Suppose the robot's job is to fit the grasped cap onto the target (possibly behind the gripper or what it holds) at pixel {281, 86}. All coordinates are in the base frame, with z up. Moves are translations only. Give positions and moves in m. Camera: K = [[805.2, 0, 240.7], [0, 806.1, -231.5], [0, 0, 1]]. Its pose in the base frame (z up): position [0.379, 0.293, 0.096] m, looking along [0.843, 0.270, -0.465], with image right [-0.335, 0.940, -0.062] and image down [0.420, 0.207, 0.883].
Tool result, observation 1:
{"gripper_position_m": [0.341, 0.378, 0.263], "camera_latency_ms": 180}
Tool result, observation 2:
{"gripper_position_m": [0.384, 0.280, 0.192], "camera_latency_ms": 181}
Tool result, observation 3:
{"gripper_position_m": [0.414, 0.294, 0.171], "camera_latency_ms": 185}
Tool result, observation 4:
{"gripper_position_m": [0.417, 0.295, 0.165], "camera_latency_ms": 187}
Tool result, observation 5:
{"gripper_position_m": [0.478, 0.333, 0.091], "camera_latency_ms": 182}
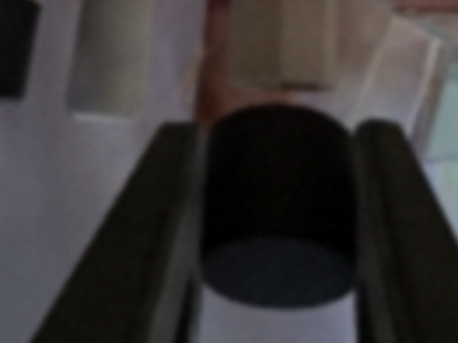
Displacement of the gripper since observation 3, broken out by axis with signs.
[0.064, 0.039, -0.080]

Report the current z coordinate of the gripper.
0.091
